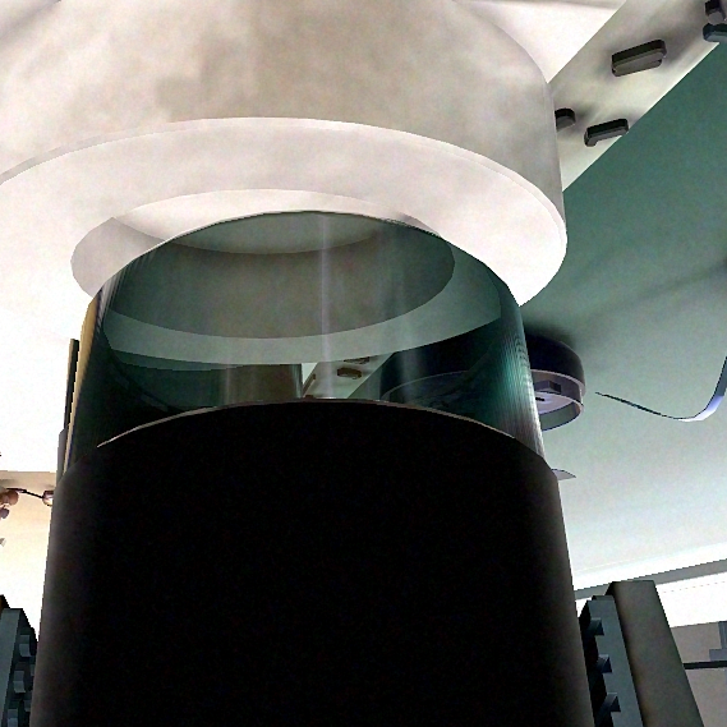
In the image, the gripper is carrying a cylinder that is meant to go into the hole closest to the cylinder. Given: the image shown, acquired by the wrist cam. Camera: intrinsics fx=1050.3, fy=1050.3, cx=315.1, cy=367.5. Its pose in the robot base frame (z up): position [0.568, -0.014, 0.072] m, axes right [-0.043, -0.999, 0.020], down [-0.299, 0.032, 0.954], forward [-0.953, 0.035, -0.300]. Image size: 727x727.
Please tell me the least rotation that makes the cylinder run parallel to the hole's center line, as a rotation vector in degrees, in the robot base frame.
[-1, -12, 0]
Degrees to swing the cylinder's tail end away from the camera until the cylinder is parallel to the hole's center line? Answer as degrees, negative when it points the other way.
+12
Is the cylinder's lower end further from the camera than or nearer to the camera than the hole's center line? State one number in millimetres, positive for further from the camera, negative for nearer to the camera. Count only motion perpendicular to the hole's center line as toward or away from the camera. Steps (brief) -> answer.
Leading end at (302, 331), hole at (264, 276)
Gap along the axis ≈ 18.3 mm
Pushed straight in, it lands at (300, 210)
Its miss has a component of 65.4 px nearer to the camera
Scale that way ≈ 2.68 px/mm
Offset = 65.4 / 2.68 = 24.4 mm
Answer: -24.4
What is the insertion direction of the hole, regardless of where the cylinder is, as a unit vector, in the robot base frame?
[0.00, 0.00, -1.00]
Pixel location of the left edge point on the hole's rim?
(73, 278)
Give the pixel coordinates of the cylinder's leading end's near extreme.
(305, 202)
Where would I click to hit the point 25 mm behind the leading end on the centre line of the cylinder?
(306, 502)
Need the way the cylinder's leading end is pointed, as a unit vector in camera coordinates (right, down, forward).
[-0.03, -0.87, 0.49]
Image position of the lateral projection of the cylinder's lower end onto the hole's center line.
(265, 383)
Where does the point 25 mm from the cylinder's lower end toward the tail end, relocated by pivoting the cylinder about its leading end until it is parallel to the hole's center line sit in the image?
(305, 513)
